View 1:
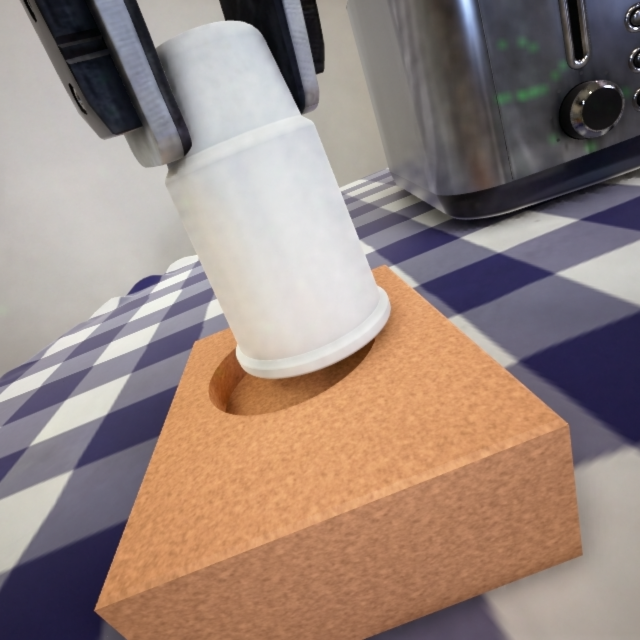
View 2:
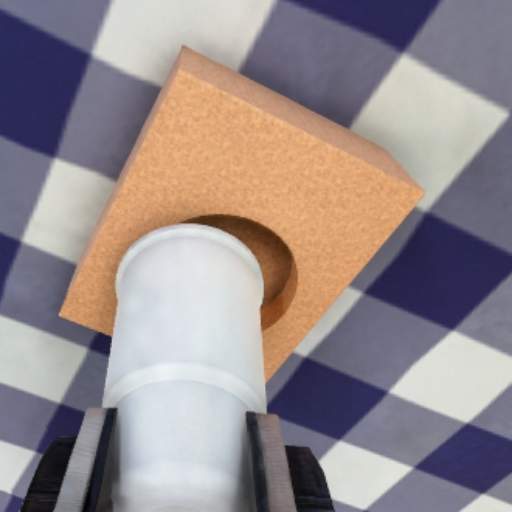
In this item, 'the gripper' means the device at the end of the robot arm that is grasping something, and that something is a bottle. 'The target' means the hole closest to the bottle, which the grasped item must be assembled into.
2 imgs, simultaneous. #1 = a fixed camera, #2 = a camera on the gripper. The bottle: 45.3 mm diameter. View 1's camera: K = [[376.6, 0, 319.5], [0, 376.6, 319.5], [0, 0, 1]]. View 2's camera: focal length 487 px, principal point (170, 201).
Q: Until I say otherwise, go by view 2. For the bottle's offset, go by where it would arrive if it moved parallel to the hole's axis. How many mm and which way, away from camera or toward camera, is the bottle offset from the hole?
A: 1 mm toward the camera.
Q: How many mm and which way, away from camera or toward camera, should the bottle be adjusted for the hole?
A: 1 mm away from the camera.
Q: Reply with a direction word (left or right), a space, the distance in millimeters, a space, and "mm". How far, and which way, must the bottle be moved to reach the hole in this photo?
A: right 9 mm
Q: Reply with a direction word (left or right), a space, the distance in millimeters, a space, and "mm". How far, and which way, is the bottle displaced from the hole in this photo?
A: left 9 mm
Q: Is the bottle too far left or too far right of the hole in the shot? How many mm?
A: Left, 9 mm
